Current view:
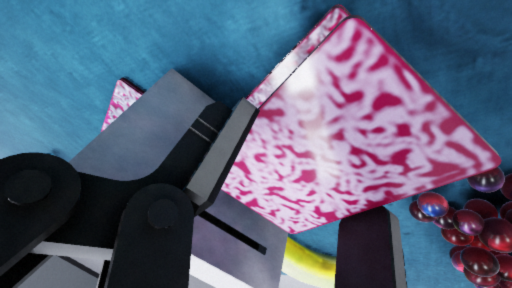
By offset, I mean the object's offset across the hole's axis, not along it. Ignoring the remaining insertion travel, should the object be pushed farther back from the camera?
No.

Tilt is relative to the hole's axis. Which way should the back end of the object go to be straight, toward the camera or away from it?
Away from the camera, by 3°.

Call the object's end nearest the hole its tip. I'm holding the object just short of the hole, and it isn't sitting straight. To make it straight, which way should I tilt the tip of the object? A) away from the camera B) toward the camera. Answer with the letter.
B

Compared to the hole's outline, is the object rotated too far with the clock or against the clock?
with

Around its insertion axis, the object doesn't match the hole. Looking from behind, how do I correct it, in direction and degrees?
Counter-clockwise by 2°

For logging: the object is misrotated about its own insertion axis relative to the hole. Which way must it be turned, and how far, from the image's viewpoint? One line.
counterclockwise 2 degrees
